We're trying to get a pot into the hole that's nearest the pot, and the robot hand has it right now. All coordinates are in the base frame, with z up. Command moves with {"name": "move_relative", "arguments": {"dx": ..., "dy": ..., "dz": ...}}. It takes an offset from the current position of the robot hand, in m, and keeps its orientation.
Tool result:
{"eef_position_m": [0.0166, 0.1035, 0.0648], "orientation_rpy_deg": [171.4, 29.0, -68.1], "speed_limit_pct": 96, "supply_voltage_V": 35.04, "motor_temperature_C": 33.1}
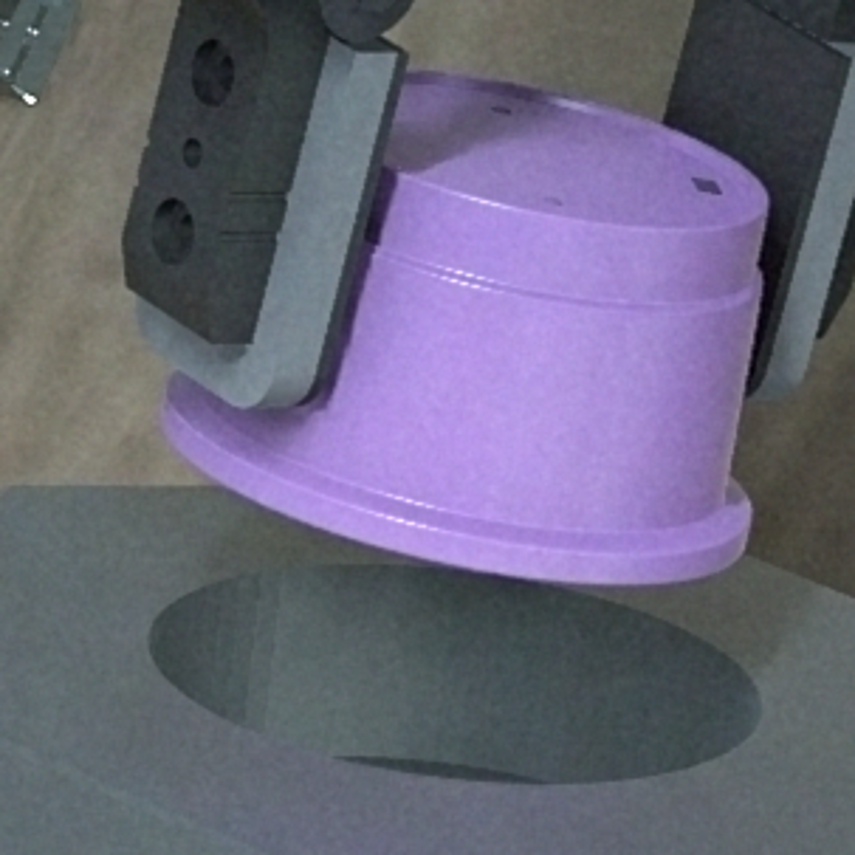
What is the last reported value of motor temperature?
33.1 C
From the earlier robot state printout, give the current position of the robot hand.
[0.0166, 0.1035, 0.0648]
